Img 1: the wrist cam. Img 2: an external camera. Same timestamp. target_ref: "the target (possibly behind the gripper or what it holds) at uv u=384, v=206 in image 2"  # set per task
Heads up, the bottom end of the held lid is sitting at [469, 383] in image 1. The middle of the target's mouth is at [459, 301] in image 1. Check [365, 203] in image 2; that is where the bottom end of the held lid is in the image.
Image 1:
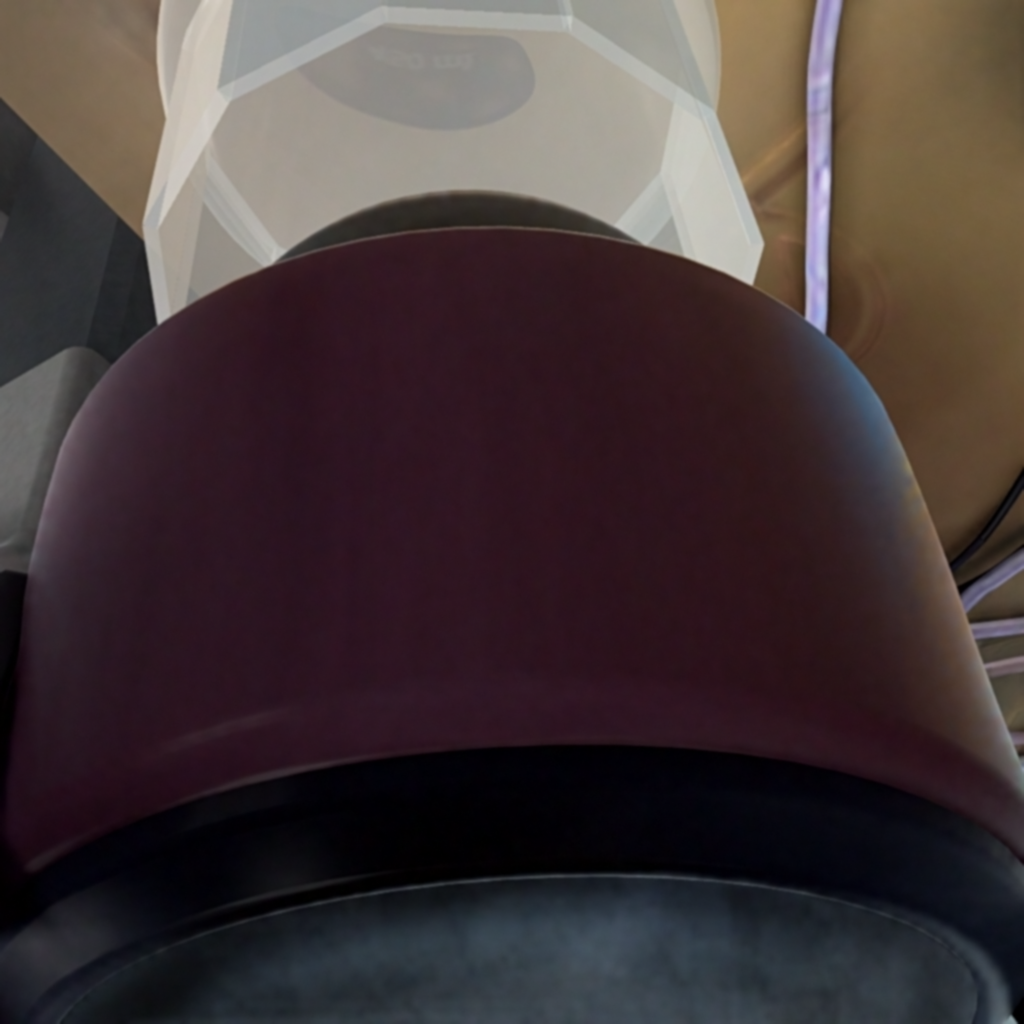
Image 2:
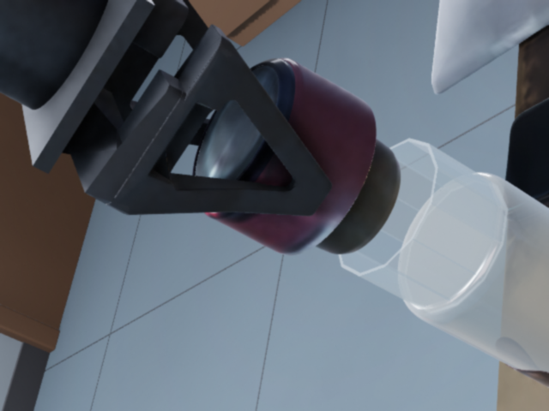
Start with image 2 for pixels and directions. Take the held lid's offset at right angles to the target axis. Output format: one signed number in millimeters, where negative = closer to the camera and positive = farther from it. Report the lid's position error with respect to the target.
-0.9
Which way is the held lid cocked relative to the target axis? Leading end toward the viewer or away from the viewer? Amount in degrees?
0°
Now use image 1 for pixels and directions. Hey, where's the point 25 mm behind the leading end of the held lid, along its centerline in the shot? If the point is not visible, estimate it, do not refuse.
[482, 581]
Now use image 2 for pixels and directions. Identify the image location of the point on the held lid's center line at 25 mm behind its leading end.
[316, 176]
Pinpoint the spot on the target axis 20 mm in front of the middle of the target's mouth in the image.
[347, 184]
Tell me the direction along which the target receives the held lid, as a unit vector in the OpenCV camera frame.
[0.79, 0.43, 0.44]
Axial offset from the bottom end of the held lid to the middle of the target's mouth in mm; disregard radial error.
9.2 mm
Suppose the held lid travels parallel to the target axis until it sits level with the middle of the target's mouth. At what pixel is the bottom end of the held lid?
[382, 213]
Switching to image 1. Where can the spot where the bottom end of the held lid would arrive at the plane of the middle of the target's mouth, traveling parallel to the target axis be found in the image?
[464, 325]
